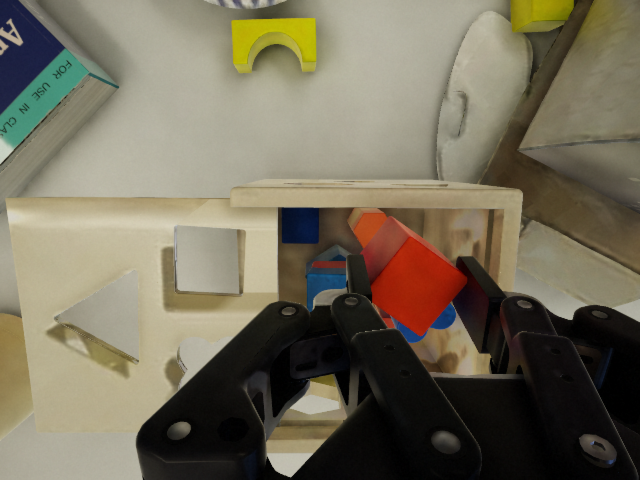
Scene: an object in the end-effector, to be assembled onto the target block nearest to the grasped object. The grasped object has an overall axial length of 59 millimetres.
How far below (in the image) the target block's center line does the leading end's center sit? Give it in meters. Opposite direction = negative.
0.0012
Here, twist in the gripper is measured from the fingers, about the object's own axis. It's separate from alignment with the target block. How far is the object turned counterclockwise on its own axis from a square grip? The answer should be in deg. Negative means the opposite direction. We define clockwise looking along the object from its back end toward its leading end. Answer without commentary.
-35.4
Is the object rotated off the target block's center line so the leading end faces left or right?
right
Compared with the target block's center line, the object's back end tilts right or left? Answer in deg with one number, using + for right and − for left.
-2.7
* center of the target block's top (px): [373, 230]
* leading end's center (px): [394, 253]
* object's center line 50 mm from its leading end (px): [413, 280]
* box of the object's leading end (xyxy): [355, 213, 434, 291]
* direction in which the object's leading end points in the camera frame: [0.03, -0.19, 0.98]
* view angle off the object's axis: 15.4 deg
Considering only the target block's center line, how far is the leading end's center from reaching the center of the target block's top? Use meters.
Can't tell exactly when looking along the axis: probably 0.0580 to 0.0870 m. A side view would help.
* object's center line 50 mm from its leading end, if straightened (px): [419, 279]
